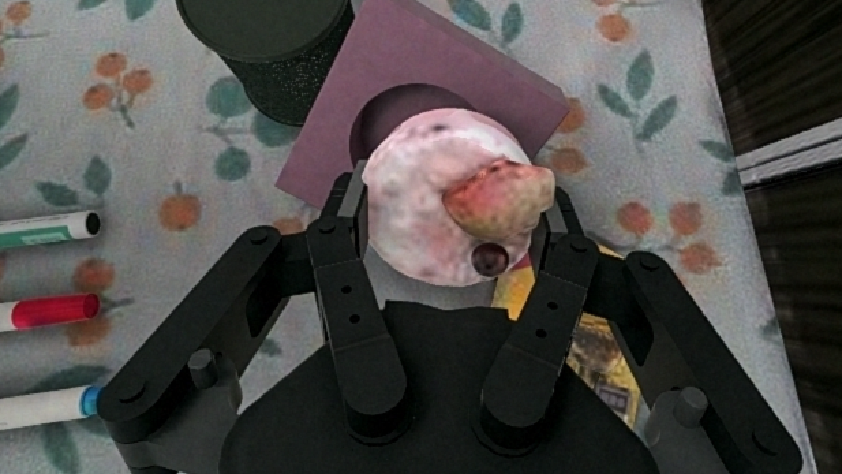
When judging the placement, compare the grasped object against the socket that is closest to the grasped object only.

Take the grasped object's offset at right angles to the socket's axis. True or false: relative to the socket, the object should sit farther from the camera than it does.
True
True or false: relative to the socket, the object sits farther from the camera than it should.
False
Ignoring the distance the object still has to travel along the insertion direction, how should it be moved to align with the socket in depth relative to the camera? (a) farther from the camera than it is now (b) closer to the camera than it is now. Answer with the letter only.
a
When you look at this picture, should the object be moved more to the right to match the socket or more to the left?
left
